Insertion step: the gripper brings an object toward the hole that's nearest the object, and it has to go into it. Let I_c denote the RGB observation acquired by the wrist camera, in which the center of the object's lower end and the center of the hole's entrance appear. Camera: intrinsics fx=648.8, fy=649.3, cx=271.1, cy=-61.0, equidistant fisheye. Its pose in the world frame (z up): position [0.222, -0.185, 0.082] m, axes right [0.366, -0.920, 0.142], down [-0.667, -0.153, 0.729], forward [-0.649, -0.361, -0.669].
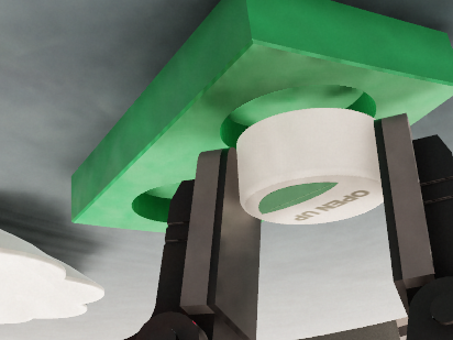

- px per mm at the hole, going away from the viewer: 1.8
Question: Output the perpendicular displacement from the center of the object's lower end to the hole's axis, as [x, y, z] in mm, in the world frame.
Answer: [-8.8, -2.7, 0.0]
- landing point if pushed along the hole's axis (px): x=303, y=106
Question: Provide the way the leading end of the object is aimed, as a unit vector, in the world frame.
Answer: [0.02, -0.08, -1.00]
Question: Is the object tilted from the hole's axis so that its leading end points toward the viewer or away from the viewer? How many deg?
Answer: away, 1°
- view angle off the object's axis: 65°
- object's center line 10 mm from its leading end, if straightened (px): x=318, y=184
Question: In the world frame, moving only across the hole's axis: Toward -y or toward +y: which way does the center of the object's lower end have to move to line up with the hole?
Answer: -y
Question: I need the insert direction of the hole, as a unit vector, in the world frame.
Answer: [0.00, 0.00, -1.00]
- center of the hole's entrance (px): x=298, y=124
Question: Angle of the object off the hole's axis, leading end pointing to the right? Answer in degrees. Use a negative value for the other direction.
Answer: 5
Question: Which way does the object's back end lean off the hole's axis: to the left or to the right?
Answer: left
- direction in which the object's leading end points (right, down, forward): [-0.06, -0.73, 0.68]
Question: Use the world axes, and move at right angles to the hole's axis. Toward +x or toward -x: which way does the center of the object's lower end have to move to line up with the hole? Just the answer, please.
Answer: -x
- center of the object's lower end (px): x=310, y=142
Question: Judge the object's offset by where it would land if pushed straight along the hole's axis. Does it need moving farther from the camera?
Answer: Yes.
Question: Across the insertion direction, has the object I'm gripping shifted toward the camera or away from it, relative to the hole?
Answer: It has shifted toward the camera.
